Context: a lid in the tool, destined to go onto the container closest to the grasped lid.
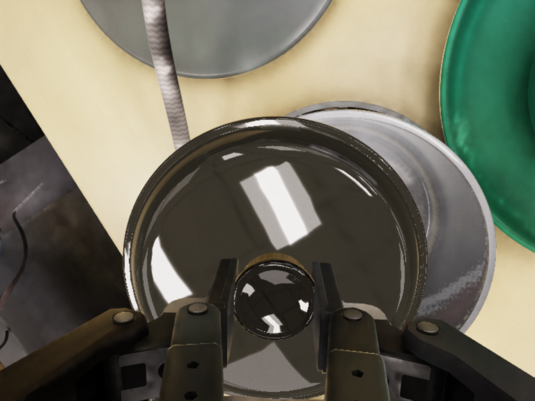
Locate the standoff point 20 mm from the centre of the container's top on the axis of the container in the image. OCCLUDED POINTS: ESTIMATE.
[340, 279]
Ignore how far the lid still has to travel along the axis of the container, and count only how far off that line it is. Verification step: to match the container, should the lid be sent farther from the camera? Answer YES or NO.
NO
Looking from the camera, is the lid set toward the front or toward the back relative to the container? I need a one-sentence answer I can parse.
It is set toward the back.
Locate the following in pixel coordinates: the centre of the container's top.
[339, 259]
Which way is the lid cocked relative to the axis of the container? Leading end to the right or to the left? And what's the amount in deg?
Left, 8°
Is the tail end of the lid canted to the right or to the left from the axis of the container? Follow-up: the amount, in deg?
Right, 8°
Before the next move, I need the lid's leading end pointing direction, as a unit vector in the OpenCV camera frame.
[0.02, -0.24, 0.97]
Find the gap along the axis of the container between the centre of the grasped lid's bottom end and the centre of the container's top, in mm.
12 mm
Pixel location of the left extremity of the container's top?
[197, 234]
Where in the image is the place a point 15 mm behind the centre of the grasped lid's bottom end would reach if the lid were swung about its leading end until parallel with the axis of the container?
[269, 285]
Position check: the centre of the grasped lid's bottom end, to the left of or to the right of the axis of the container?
Left
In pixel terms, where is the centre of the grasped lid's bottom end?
[274, 269]
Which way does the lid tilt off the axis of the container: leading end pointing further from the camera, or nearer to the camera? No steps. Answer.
Further
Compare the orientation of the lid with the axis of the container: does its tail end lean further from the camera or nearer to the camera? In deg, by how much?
Nearer, 2°
